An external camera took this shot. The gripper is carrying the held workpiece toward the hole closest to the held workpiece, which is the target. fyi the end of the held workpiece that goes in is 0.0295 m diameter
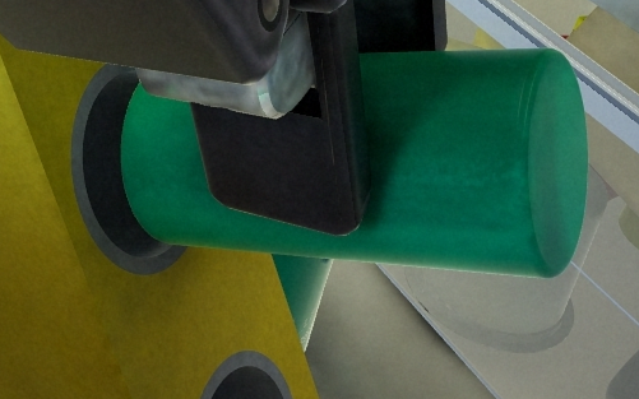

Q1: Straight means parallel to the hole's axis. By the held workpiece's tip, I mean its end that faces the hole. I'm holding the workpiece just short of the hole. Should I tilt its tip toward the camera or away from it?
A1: Away from the camera.
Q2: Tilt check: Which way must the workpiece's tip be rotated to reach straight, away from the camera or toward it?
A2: The tip must be rotated 2° away from the camera.
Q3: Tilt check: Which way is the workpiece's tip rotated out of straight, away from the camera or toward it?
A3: The tip is rotated 2° toward the camera.
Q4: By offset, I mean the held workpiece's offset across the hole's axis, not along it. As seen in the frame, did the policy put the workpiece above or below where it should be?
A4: Above
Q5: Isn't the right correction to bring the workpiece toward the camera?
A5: Yes
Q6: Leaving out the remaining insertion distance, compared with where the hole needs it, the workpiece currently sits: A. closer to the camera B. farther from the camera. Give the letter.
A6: B
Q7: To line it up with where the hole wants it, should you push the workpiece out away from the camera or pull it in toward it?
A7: Pull in
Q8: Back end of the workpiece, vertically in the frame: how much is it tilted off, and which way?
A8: 6°, down
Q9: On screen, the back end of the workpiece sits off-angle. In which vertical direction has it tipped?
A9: Down
